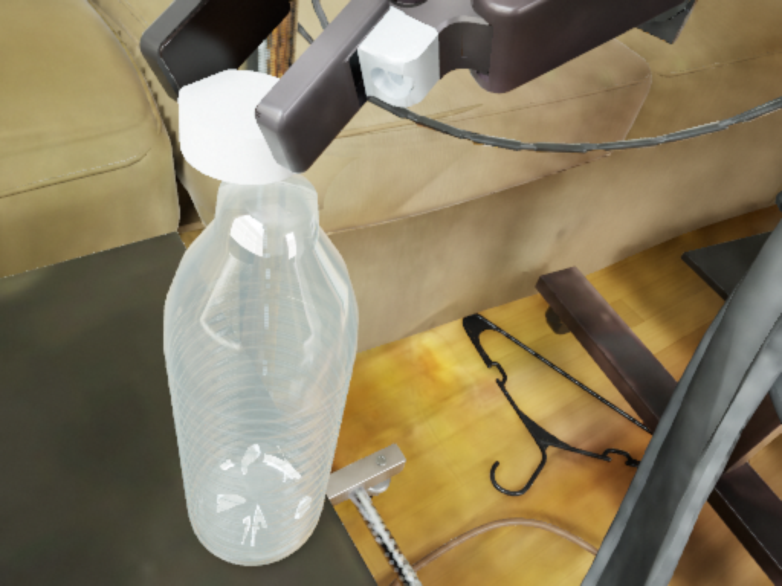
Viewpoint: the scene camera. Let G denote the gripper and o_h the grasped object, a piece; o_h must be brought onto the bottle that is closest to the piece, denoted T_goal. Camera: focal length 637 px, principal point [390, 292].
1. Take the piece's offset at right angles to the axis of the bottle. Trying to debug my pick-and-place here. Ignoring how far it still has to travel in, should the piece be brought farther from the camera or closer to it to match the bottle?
Closer
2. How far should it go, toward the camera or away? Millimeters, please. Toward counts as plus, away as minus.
+1.6 mm
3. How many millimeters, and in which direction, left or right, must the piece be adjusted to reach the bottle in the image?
6.0 mm, right
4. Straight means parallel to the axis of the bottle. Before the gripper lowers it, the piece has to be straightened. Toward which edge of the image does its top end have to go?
Left
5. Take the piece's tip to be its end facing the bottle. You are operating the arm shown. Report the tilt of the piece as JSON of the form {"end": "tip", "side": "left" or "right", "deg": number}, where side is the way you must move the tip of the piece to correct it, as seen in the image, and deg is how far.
{"end": "tip", "side": "right", "deg": 2}
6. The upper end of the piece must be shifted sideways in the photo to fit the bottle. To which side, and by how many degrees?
Left, 2°
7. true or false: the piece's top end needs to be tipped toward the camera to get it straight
true
